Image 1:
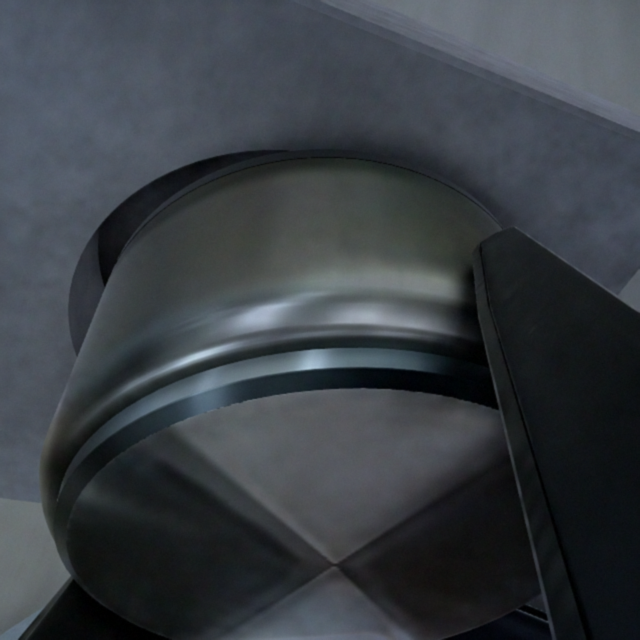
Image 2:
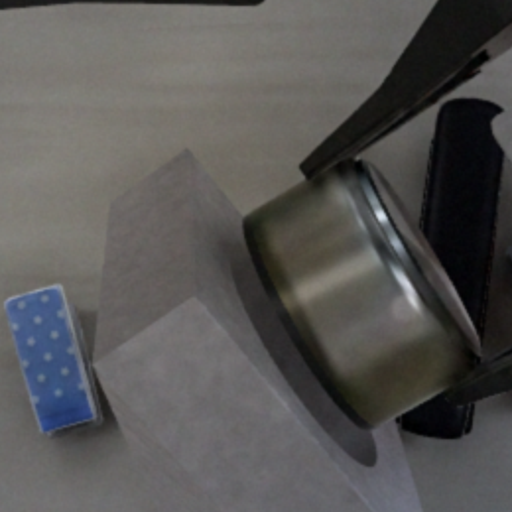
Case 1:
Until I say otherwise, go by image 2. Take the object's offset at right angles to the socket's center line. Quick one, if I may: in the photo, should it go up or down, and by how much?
Down, 8 mm
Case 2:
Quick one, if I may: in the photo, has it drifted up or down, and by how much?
Up, 8 mm
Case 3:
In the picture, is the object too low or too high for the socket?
It's too high in the picture.
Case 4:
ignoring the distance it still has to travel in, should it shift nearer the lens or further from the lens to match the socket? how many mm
nearer the lens, 2 mm
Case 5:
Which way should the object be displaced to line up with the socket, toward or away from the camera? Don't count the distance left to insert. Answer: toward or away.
toward
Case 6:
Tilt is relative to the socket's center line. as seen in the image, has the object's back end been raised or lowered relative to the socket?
it's been lowered.
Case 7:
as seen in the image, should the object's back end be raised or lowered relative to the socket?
it should be raised.
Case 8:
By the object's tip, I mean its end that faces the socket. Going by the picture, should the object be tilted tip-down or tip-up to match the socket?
tip-down
